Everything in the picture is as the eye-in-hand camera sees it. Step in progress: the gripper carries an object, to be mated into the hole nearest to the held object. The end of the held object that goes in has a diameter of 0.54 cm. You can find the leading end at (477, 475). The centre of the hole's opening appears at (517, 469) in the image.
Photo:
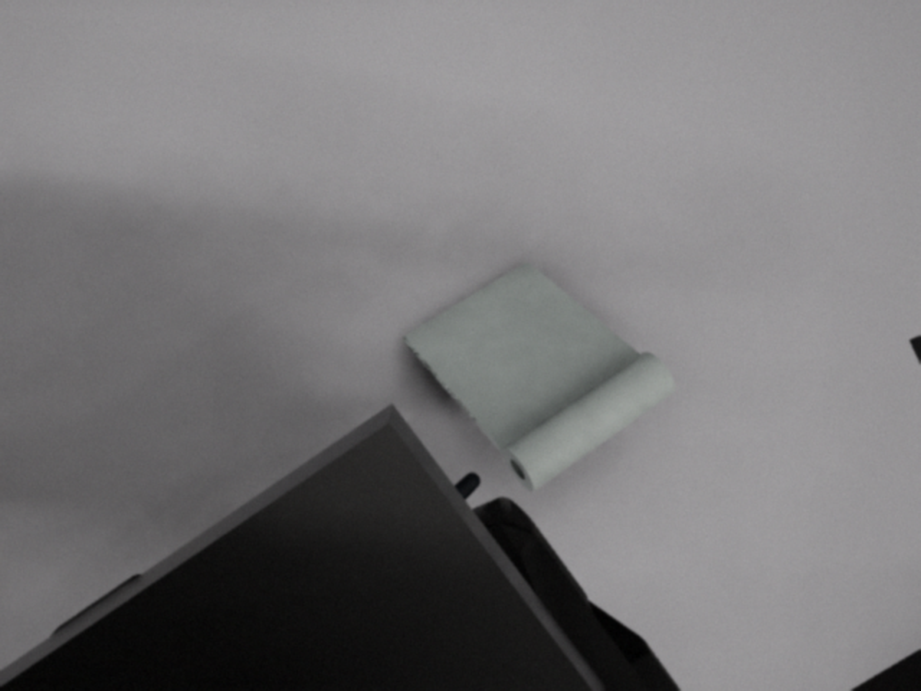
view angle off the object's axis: 80°
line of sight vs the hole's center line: 76°
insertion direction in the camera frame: [0.82, -0.51, 0.27]
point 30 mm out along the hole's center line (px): (418, 537)
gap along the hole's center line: 10 mm
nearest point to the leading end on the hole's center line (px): (484, 492)
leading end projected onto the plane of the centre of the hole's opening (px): (511, 452)
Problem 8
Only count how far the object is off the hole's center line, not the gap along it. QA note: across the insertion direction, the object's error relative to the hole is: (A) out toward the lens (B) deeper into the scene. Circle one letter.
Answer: A
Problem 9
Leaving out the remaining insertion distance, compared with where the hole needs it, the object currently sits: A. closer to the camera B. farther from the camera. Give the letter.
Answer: A
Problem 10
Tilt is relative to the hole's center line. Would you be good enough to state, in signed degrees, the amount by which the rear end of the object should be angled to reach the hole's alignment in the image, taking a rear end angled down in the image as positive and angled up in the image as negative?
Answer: -9°
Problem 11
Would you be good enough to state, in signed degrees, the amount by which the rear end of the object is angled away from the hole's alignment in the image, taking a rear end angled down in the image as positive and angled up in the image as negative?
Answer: +9°
